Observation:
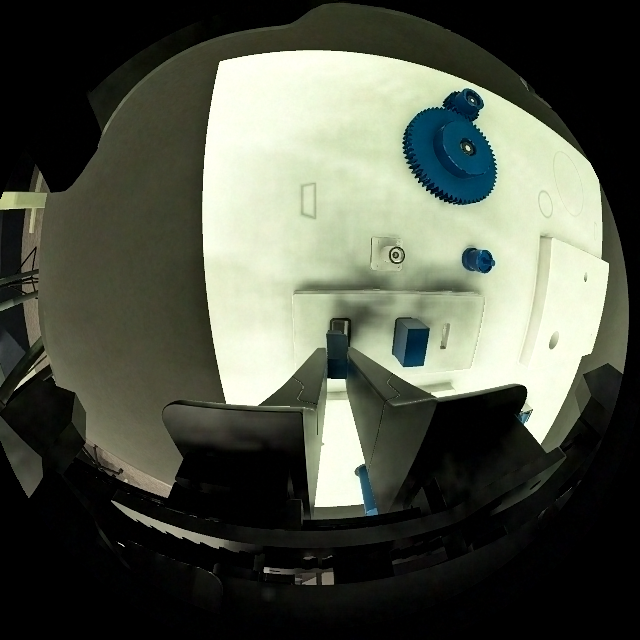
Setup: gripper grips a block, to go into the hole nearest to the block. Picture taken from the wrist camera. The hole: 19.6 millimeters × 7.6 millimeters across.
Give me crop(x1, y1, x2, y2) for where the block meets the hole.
crop(290, 290, 390, 390)
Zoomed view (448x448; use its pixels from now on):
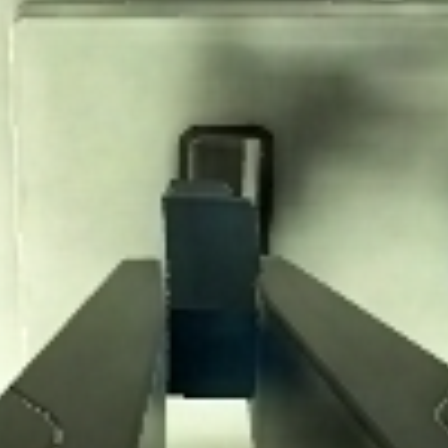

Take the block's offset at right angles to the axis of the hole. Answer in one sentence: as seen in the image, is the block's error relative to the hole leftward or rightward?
Its error is leftward.

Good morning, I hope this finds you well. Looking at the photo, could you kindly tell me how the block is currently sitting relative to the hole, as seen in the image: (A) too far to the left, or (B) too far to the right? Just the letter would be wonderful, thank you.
A

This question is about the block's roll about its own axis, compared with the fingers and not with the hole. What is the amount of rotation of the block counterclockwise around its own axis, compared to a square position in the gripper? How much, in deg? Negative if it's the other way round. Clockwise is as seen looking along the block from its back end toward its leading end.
-3

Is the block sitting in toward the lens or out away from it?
out

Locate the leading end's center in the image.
(192, 253)

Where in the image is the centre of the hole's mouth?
(224, 218)

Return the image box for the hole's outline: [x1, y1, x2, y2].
[191, 139, 259, 292]

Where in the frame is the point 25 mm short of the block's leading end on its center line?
(213, 353)

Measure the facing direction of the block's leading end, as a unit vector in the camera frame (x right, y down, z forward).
[-0.03, -0.28, 0.96]

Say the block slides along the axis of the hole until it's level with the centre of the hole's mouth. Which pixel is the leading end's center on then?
(191, 246)

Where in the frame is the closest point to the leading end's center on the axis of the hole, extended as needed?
(226, 225)
